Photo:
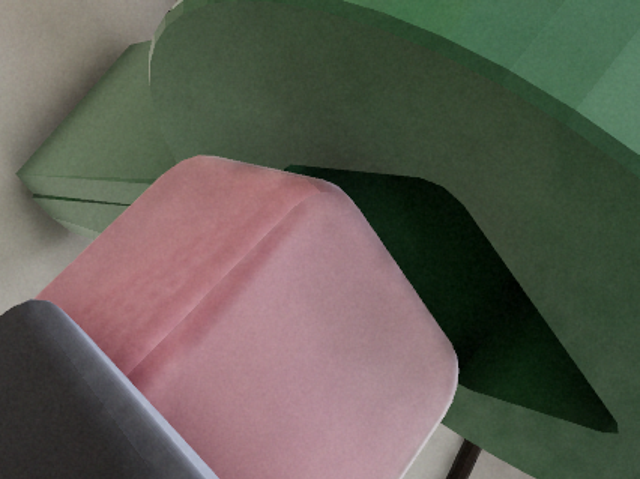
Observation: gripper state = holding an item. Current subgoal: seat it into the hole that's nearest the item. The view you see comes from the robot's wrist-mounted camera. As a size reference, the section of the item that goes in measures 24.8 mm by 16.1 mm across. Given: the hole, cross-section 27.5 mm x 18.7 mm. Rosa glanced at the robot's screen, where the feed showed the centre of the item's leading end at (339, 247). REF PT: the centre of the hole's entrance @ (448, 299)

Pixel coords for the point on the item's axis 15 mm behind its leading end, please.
(206, 411)
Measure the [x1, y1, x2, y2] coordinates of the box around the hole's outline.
[273, 162, 630, 441]
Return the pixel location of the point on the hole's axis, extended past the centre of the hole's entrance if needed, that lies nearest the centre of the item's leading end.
(419, 337)
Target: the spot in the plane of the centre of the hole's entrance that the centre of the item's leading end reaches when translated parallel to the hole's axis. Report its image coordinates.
(369, 209)
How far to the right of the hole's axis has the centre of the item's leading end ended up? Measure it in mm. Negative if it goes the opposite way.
-9
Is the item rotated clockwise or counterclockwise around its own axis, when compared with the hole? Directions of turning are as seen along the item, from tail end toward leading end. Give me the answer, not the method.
clockwise
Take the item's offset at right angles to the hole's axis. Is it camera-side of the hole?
Yes.
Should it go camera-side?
No.
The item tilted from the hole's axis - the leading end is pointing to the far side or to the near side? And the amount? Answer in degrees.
near side, 1°
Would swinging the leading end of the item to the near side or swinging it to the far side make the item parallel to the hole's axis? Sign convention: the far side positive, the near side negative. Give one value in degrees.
+1
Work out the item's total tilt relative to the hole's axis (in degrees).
1°
